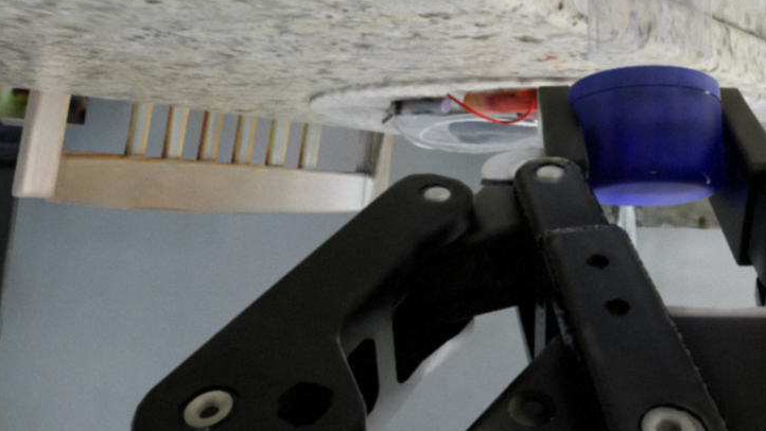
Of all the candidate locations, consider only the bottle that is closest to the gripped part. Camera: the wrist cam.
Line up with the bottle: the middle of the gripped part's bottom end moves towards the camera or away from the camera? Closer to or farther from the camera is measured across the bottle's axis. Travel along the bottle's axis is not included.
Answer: Towards
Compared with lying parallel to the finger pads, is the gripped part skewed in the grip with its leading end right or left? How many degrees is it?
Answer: Right, 1°
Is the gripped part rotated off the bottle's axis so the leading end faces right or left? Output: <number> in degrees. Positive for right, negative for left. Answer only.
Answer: -3
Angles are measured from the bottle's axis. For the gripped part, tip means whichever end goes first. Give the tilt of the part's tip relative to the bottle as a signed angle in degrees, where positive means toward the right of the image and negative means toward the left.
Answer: -3°
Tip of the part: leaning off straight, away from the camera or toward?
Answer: Away
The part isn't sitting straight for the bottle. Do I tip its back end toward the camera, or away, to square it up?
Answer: Away
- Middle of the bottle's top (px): (649, 56)
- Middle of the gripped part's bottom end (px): (642, 90)
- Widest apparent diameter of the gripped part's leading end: 151 px
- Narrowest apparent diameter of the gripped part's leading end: 48 px
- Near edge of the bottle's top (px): (649, 42)
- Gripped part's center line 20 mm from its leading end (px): (647, 185)
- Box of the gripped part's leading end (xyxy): [567, 64, 718, 112]
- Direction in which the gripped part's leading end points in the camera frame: [0.00, -0.95, 0.33]
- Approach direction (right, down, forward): [0.02, -0.99, 0.17]
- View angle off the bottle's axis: 78°
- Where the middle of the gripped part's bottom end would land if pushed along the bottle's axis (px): (642, 61)
